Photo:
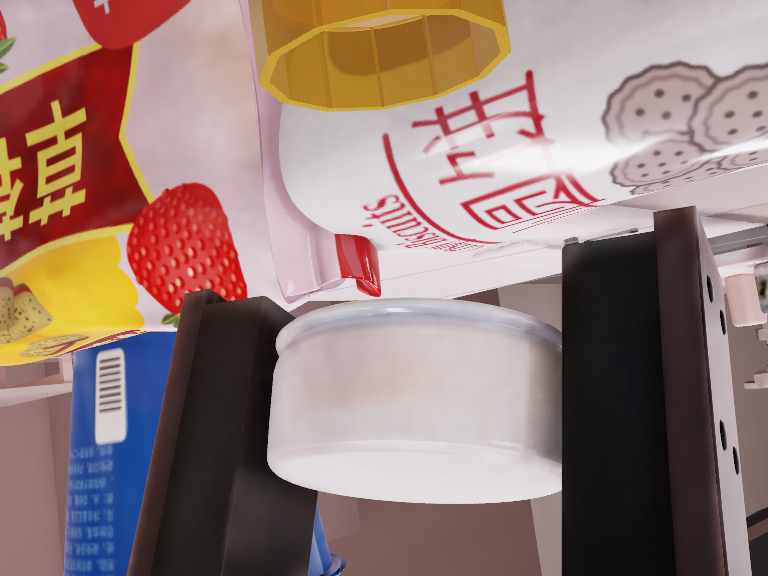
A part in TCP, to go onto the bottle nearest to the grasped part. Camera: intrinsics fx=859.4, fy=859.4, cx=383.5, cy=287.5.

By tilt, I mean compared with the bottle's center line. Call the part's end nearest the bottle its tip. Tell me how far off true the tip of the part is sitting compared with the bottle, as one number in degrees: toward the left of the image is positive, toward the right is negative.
-10°
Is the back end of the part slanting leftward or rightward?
It slants leftward.
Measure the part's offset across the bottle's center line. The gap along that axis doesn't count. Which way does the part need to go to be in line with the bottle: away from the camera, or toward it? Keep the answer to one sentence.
It needs to go toward the camera.
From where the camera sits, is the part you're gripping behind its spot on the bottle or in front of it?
Behind
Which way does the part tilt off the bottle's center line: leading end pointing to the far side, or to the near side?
far side
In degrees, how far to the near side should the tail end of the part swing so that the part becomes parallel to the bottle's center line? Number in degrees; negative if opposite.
-16
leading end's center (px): [424, 351]
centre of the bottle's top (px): [385, 67]
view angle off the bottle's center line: 69°
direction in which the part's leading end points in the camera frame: [0.05, -0.92, 0.38]
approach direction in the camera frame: [-0.14, -0.98, 0.12]
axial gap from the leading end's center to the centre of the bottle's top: 37.0 mm
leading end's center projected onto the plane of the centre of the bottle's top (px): [385, 84]
